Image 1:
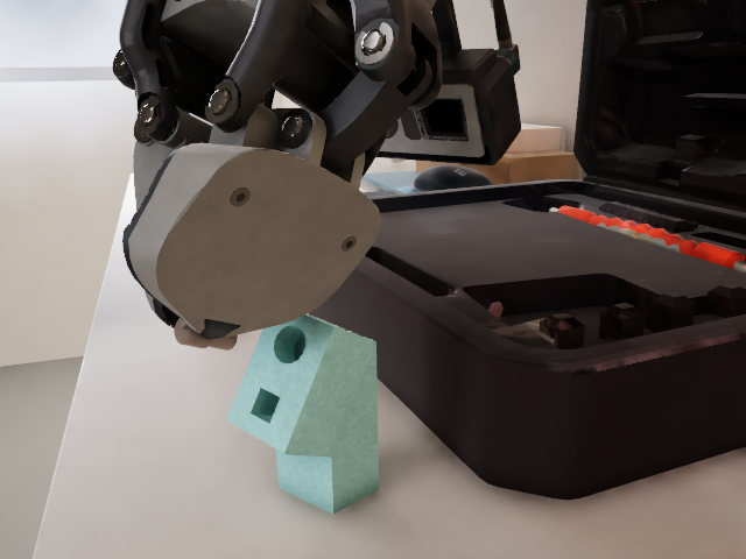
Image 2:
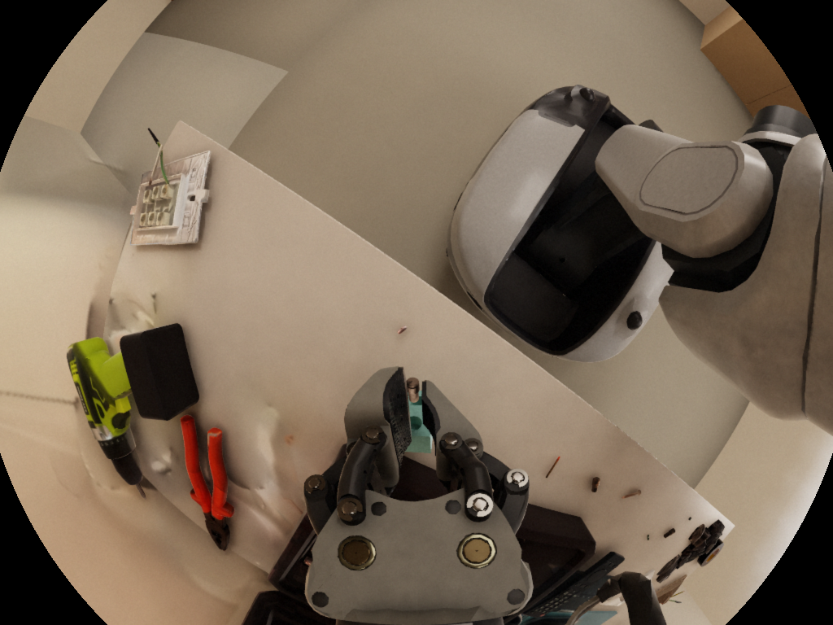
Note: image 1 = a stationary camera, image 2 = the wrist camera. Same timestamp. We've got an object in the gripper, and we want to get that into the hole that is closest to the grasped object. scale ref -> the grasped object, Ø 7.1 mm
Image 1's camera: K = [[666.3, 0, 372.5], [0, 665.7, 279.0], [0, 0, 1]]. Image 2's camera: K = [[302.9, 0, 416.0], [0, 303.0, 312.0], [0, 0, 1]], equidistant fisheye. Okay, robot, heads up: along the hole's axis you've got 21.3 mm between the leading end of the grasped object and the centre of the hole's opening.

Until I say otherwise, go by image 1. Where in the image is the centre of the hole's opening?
(289,344)

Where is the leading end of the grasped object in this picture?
(230,339)

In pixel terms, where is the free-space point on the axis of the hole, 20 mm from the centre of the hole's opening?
(242,330)

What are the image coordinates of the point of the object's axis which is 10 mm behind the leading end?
(201,333)

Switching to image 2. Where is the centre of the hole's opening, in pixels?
(413,423)

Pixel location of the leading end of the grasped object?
(414,399)

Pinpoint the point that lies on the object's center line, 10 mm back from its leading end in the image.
(413,388)

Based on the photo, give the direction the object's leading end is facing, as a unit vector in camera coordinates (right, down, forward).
[0.05, 0.82, 0.57]

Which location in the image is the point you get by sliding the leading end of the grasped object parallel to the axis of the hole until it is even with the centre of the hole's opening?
(416,419)

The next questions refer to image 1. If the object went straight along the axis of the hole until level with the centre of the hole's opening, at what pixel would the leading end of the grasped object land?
(281,353)

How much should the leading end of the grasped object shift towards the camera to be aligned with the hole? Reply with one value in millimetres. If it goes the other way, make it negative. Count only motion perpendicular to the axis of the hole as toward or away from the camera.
2

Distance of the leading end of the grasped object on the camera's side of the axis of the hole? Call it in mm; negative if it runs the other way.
-2

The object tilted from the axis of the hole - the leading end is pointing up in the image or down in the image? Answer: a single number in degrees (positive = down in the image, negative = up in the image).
-2

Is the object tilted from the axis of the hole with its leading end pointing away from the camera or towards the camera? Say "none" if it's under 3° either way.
none

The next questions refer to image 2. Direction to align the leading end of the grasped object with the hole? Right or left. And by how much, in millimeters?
2 mm left
